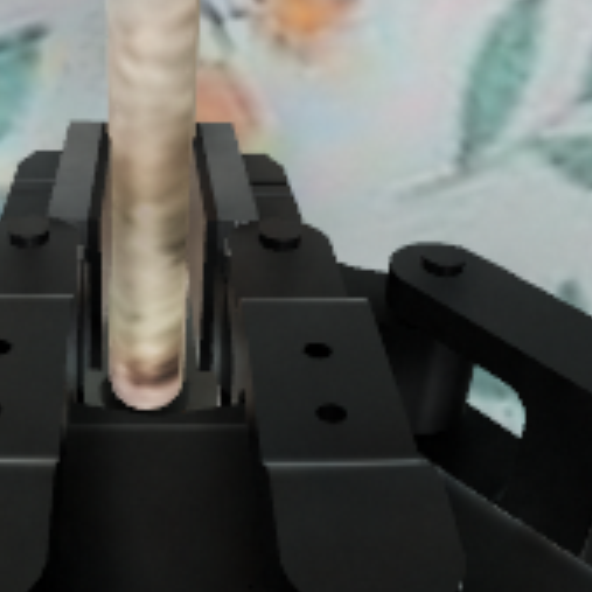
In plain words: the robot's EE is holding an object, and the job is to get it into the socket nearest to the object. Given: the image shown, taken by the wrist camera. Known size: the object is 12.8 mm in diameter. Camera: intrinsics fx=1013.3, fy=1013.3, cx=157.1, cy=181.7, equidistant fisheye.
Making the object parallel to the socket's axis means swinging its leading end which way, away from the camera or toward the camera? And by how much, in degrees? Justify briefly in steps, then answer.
Leading end at (146, 394)
50 mm back along its center line: (151, 158)
If it were straight, that would be at (148, 133)
The difference has a component of 20.2 px toward the camera
At about 2.52 px/mm, that's 20.2 / 2.52 = 8.0 mm
Its back end leans asin(8.0 / 50) = 9° that way, so its leading end points away from the camera
Answer: 9° toward
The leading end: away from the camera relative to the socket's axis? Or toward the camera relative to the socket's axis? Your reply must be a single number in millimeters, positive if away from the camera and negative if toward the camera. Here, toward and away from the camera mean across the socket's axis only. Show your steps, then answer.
Leading end at (146, 394), socket at (145, 392)
Gap along the axis ≈ 2.4 mm
Pushed straight in, it lands at (146, 404)
Its miss has a component of 12.6 px toward the camera
Scale that way ≈ 3.27 px/mm
Offset = 12.6 / 3.27 = 3.9 mm
Answer: -3.9
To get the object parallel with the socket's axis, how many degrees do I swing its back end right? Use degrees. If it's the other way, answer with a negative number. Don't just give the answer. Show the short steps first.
Leading end at (146, 394)
50 mm back along its center line: (151, 158)
If it were straight, that would be at (148, 133)
The difference has a component of 2.7 px right
At about 6.57 px/mm, that's 2.7 / 6.57 = 0.4 mm
Its back end leans asin(0.4 / 50) = 0° that way
Answer: 0
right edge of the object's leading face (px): (175, 394)
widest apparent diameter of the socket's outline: 95 px
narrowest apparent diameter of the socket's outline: 56 px
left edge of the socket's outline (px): (98, 391)
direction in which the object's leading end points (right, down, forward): [-0.02, 0.83, 0.56]
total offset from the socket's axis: 3.9 mm
